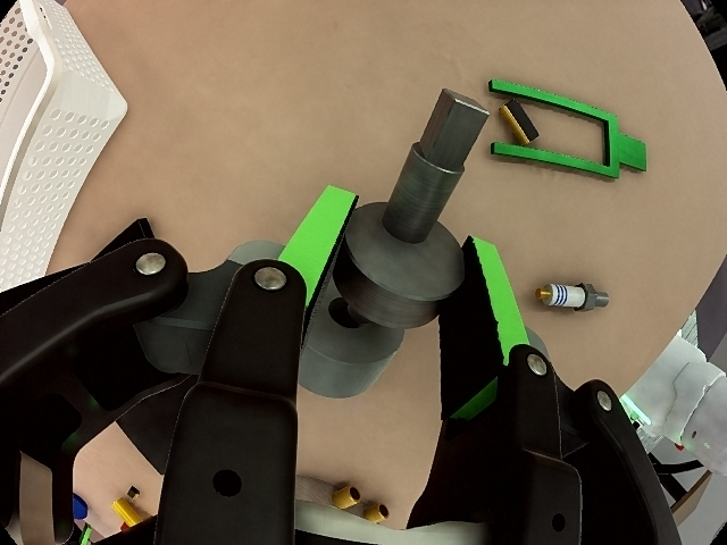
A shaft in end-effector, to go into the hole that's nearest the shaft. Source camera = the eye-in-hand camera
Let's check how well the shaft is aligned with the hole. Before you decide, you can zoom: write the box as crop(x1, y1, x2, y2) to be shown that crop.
crop(250, 190, 430, 370)
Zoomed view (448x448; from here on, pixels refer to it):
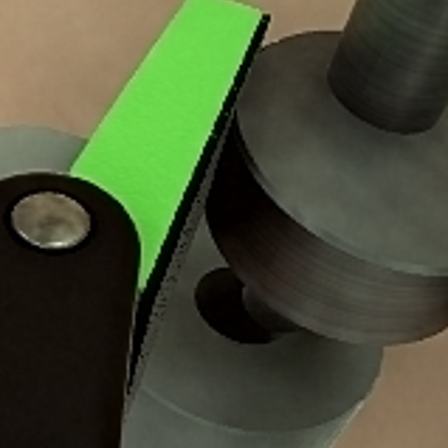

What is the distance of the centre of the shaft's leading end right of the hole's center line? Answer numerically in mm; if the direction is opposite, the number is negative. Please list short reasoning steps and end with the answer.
Leading end at (278, 301), hole at (244, 304)
Gap along the axis ≈ 2.6 mm
Pushed straight in, it lands at (273, 312)
Its miss has a component of 30.0 px right
Scale that way ≈ 6.34 px/mm
Offset = 30.0 / 6.34 = 4.7 mm
Final answer: 4.7

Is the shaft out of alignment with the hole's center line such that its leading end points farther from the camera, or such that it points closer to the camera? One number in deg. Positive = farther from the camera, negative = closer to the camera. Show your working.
Leading end at (278, 301)
50 mm back along its center line: (402, 54)
If it were straight, that would be at (410, 22)
The difference has a component of 27.1 px closer to the camera
At about 3.17 px/mm, that's 27.1 / 3.17 = 8.5 mm
Its rear end leans asin(8.5 / 50) = 10° that way, so its leading end points farther from the camera
Final answer: 10
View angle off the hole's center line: 45°
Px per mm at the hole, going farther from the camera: 4.5
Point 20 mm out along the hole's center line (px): (285, 211)
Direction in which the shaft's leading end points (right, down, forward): [-0.27, 0.63, 0.73]
